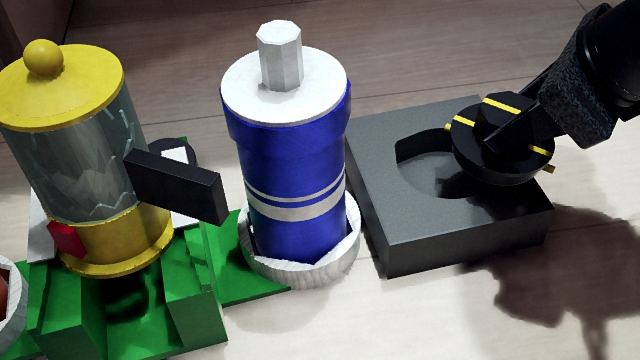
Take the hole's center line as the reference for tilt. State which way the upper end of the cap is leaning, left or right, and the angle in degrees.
Right, 4 degrees
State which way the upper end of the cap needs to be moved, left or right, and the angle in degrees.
Left, 4 degrees
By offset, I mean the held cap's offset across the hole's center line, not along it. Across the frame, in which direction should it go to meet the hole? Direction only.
left
